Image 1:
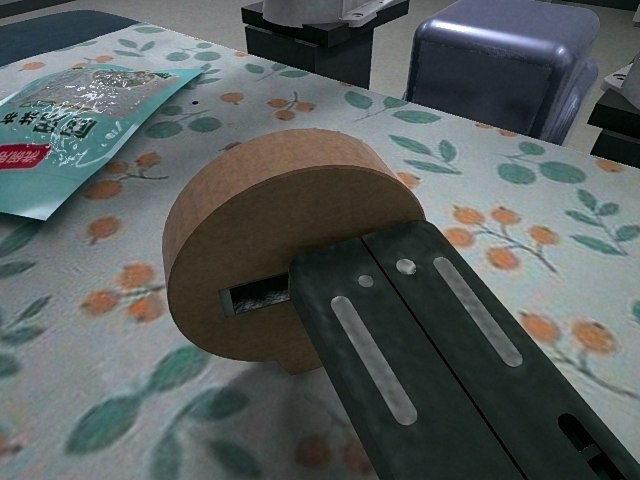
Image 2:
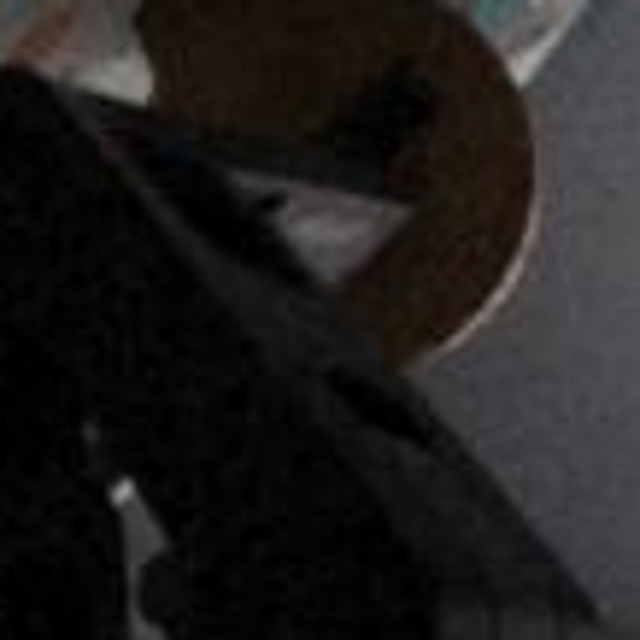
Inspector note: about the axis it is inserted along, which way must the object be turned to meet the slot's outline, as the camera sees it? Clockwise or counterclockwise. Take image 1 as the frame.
counterclockwise

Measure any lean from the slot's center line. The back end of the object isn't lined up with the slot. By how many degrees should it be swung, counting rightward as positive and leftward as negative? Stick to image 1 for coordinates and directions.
-4°

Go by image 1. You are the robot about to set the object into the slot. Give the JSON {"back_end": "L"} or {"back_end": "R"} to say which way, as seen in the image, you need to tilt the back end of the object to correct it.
{"back_end": "L"}

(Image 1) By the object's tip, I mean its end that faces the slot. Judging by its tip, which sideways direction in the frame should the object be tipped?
Right

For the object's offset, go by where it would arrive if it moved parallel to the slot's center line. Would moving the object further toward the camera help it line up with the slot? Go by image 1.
No

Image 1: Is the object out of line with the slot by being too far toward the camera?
Yes

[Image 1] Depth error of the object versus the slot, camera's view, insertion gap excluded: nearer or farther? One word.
nearer

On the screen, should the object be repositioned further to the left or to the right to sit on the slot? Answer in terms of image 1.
It should be repositioned further to the left.

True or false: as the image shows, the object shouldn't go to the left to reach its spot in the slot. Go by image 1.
False

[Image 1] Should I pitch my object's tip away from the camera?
Yes.

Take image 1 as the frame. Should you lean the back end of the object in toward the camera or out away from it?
toward
